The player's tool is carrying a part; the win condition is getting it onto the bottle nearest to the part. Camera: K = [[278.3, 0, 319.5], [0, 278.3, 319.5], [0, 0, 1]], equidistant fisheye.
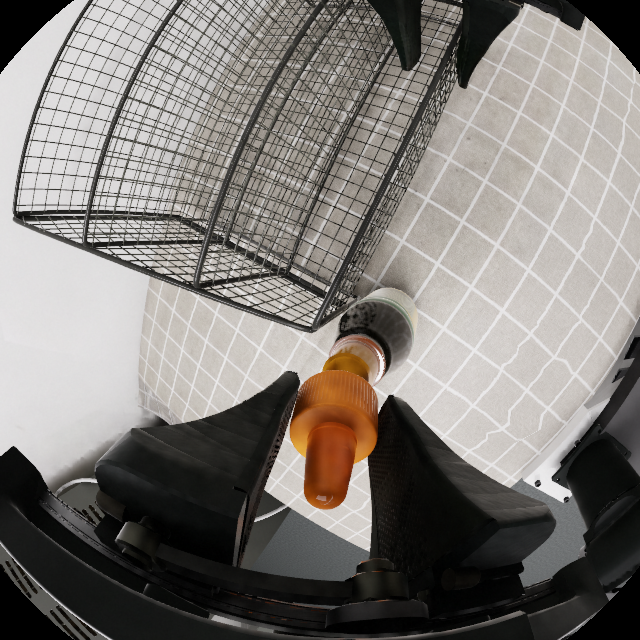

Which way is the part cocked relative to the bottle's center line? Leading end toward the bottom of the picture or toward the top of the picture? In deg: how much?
Up, 6 deg

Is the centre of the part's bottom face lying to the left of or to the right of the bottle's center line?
Right

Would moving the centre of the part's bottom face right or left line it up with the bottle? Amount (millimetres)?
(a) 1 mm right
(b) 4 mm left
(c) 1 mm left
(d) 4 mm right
b
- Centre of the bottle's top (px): [346, 377]
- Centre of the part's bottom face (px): [337, 404]
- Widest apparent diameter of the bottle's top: 52 px
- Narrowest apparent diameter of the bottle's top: 46 px
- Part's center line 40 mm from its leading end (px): [324, 487]
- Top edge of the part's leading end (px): [337, 369]
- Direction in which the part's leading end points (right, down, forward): [0.13, -0.32, 0.94]
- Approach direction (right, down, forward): [0.36, -0.21, 0.91]

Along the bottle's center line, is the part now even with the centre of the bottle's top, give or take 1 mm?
No
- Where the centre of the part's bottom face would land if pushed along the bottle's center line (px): [354, 377]
